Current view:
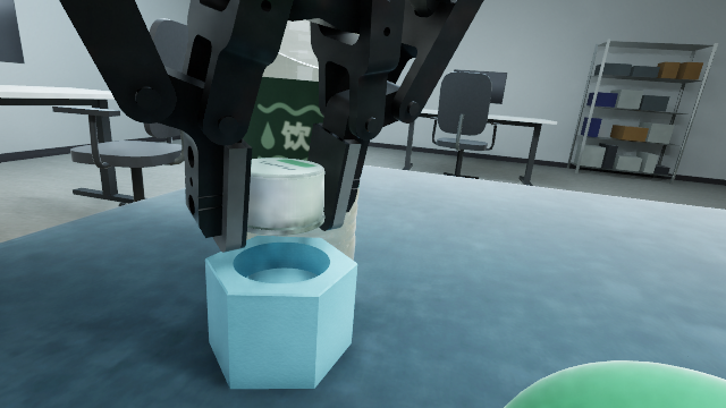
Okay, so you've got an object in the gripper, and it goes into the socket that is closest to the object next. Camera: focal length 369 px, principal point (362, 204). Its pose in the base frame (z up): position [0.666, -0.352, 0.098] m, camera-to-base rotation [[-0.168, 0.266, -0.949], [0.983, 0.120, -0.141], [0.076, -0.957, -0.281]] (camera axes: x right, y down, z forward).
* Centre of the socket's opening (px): (283, 260)
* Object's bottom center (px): (278, 219)
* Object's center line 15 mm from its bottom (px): (278, 179)
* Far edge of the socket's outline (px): (283, 242)
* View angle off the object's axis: 71 degrees
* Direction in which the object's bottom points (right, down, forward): [-0.07, 0.96, 0.28]
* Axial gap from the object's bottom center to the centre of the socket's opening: 15.6 mm
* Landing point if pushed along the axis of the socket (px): (278, 257)
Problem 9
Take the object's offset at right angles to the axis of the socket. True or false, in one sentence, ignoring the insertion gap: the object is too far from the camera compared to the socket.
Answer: True, it is too far from the camera.
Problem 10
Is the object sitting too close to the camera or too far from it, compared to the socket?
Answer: Too far
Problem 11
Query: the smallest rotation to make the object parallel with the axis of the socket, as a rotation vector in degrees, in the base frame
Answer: [0, 0, 0]
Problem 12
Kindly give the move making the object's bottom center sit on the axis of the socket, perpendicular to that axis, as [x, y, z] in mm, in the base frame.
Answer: [1.7, 2.6, 0.0]
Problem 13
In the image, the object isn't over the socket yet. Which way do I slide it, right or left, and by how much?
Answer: Right, 1.8 mm
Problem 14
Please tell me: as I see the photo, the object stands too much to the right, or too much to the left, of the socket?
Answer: Too much to the left
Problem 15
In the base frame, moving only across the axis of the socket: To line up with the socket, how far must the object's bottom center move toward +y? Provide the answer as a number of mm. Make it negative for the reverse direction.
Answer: 2.6
